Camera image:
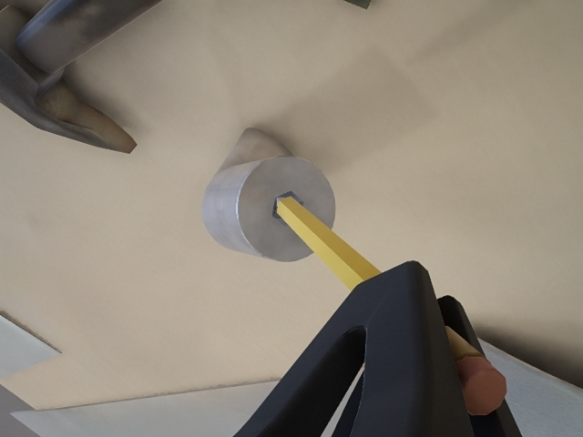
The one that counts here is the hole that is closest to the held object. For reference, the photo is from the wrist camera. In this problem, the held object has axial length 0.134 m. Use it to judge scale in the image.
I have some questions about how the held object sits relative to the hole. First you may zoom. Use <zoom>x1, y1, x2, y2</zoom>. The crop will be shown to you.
<zoom>220, 150, 330, 260</zoom>
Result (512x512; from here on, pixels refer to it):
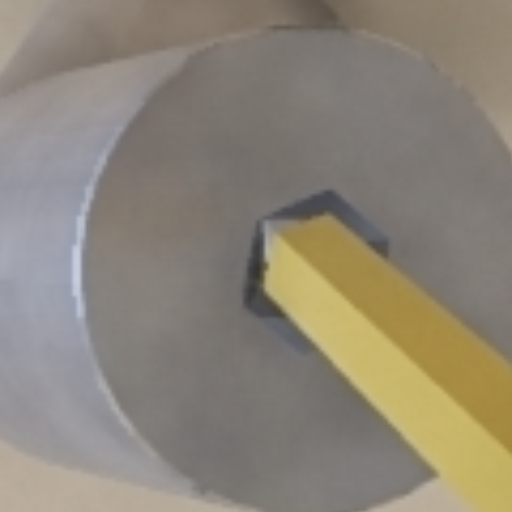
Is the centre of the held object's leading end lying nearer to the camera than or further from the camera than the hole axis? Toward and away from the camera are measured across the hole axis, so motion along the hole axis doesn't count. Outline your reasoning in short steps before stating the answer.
Leading end at (268, 224), hole at (317, 272)
Gap along the axis ≈ 2.8 mm
Pushed straight in, it lands at (255, 224)
Its miss has a component of 61.1 px nearer to the camera
Scale that way ≈ 12.58 px/mm
Offset = 61.1 / 12.58 = 4.9 mm
Final answer: nearer
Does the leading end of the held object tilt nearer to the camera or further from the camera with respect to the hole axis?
further
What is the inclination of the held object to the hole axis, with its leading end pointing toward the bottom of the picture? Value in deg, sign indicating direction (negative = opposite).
-12
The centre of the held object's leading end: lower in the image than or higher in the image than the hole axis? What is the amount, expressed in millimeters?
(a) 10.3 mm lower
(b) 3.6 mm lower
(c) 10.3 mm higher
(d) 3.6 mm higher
d
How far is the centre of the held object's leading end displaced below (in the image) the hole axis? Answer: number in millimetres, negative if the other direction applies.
-3.6
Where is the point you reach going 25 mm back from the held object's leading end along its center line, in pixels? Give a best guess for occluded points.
(346, 296)
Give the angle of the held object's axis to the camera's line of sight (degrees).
16°
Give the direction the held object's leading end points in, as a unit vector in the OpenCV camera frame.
[-0.22, -0.22, 0.95]
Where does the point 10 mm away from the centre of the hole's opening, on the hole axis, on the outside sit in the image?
(368, 272)
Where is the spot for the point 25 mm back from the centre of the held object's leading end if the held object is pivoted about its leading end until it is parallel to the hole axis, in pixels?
(402, 219)
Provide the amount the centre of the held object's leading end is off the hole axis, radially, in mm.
6.1 mm
